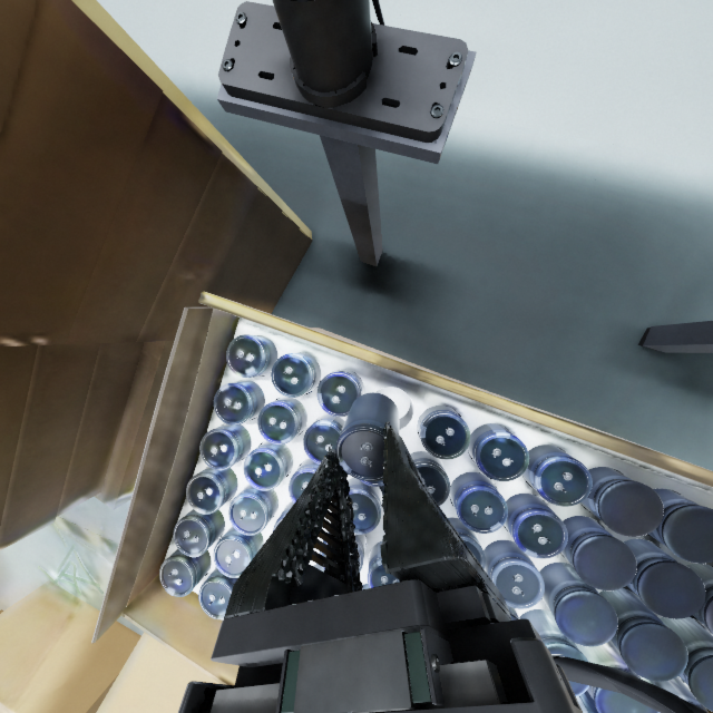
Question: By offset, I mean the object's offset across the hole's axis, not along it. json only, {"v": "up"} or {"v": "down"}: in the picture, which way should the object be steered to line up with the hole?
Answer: {"v": "down"}
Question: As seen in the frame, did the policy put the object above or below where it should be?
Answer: Above
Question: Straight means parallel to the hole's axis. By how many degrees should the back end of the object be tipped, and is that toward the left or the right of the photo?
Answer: 2°, toward the right.
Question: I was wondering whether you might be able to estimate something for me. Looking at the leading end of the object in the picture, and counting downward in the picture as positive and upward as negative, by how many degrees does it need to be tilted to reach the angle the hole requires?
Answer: +13°
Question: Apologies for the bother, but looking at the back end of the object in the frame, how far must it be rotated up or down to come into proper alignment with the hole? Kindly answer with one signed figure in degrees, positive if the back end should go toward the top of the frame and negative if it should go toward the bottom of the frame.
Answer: +13°
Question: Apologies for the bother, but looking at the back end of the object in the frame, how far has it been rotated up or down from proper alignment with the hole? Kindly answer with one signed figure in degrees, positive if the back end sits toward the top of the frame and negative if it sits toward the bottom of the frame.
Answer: -13°
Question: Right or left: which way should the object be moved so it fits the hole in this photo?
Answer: right
